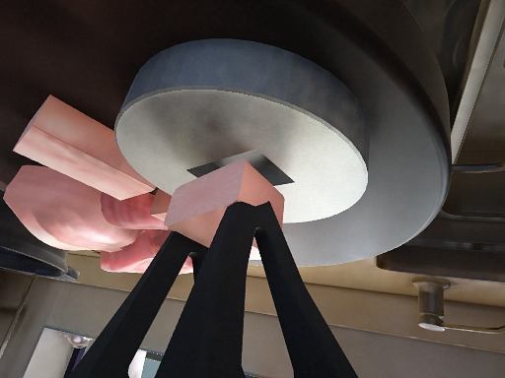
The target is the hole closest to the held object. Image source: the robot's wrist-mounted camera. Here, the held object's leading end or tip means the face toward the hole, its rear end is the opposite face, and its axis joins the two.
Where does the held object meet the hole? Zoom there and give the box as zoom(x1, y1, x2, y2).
zoom(130, 60, 360, 290)
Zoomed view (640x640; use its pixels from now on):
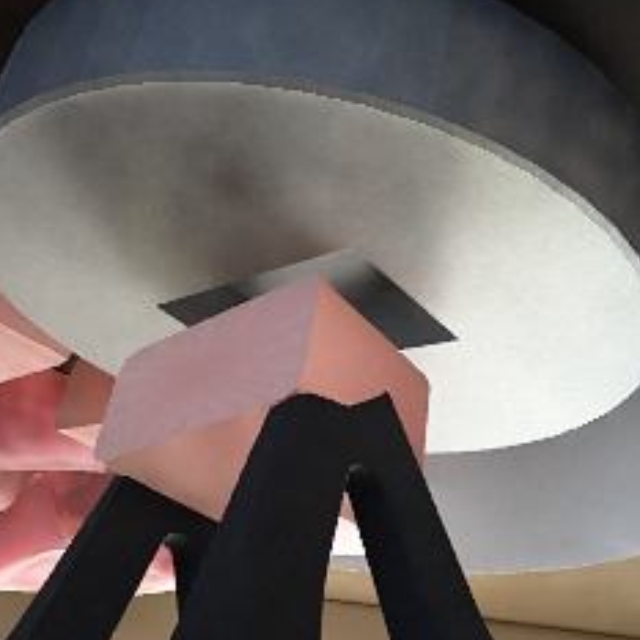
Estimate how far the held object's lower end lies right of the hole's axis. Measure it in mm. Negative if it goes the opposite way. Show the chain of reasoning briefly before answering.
Leading end at (272, 361), hole at (301, 320)
Gap along the axis ≈ 7.5 mm
Pushed straight in, it lands at (283, 316)
Its miss has a component of 18.2 px left
Scale that way ≈ 6.75 px/mm
Offset = 18.2 / 6.75 = 2.7 mm
Answer: -2.7
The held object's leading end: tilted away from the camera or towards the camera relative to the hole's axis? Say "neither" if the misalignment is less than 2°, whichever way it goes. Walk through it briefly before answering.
Leading end at (272, 361)
10 mm back along its center line: (260, 419)
If it were straight, that would be at (256, 423)
The difference has a component of 4.3 px towards the camera
At about 2.56 px/mm, that's 4.3 / 2.56 = 1.7 mm
Its rear end leans asin(1.7 / 10) = 10° that way, so its leading end points away from the camera
Answer: away
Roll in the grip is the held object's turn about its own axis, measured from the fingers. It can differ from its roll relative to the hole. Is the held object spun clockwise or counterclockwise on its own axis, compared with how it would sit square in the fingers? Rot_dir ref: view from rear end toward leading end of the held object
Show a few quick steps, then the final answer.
Across its leading end, its midline runs from (213, 314) to (324, 403)
Square in the fingers, that would run from (206, 317) to (332, 400)
So it's rolled about 7° clockwise
Answer: clockwise
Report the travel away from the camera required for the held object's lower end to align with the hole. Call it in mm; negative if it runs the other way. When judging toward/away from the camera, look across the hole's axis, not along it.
0.0
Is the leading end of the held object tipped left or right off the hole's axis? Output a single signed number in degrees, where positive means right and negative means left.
-2
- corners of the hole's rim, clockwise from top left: (150, 303), (353, 246), (460, 339), (262, 376)
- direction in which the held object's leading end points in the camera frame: [0.13, -0.81, 0.58]
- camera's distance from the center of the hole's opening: 14.2 cm
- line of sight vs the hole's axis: 63°
